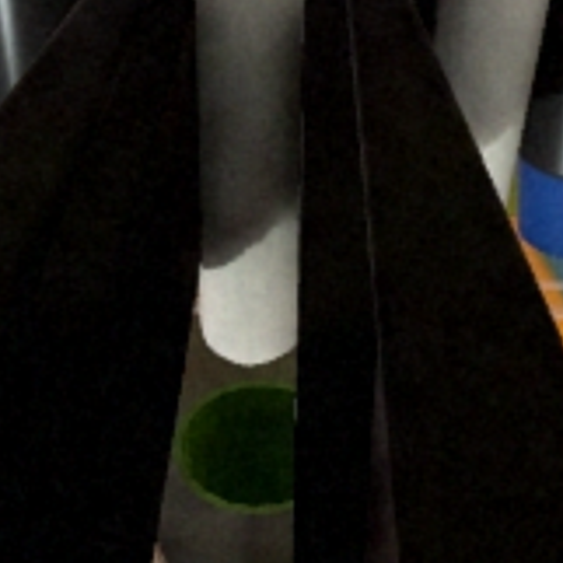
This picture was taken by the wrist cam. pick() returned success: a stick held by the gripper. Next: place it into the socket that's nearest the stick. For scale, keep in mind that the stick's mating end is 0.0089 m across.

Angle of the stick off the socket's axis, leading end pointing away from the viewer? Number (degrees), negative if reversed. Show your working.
If it were straight, the stick would be seen about 50° from end-on
It's seen about 53° from end-on
Its back end leans 53 - 50 = 3° away from the viewer, so its leading end points toward the viewer
Final answer: -3
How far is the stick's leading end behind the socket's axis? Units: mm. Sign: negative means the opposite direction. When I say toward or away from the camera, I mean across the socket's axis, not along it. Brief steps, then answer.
Leading end at [252, 338], socket at [259, 441]
Gap along the axis ≈ 11.1 mm
Pushed straight in, it lands at [253, 438]
Its miss has a component of 3.7 px away from the viewer
Scale that way ≈ 8.65 px/mm
Offset = 3.7 / 8.65 = 0.4 mm
Final answer: 0.4
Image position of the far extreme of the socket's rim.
[259, 385]
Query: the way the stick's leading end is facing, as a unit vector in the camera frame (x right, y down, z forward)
[-0.02, 0.93, 0.37]
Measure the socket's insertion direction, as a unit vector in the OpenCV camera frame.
[-0.02, 0.90, 0.43]
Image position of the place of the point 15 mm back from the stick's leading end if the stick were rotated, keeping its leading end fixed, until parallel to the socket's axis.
[252, 184]
